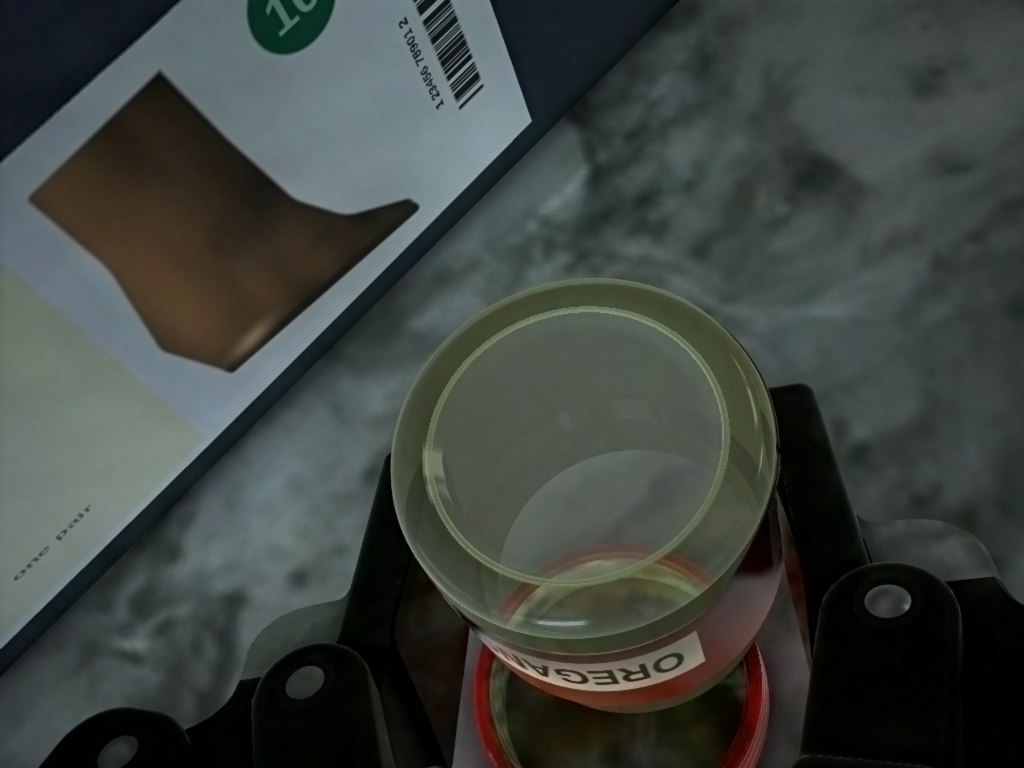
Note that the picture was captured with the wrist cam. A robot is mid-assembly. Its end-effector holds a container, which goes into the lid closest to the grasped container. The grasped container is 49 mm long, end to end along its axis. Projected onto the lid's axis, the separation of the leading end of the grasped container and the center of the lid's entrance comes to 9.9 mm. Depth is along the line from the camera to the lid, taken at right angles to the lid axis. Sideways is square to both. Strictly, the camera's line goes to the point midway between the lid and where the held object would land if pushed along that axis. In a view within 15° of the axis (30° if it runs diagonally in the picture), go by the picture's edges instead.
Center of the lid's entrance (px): (613, 679)
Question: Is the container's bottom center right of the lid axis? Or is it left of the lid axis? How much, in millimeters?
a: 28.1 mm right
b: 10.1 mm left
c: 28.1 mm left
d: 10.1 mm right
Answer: d
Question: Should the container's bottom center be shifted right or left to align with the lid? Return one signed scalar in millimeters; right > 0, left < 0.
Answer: -10.1
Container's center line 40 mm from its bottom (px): (584, 467)
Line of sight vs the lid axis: 17.1°
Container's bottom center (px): (630, 574)
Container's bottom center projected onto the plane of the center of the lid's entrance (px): (641, 595)
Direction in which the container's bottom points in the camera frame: [0.22, 0.46, 0.86]
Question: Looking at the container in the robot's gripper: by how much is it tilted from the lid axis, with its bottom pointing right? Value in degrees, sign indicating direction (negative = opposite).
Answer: -1.0
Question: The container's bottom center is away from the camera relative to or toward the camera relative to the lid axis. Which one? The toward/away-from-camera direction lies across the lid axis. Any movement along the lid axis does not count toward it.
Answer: Away
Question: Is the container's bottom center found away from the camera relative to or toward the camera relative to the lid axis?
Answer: Away
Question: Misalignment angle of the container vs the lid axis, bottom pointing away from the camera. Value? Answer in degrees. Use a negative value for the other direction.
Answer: 1.2
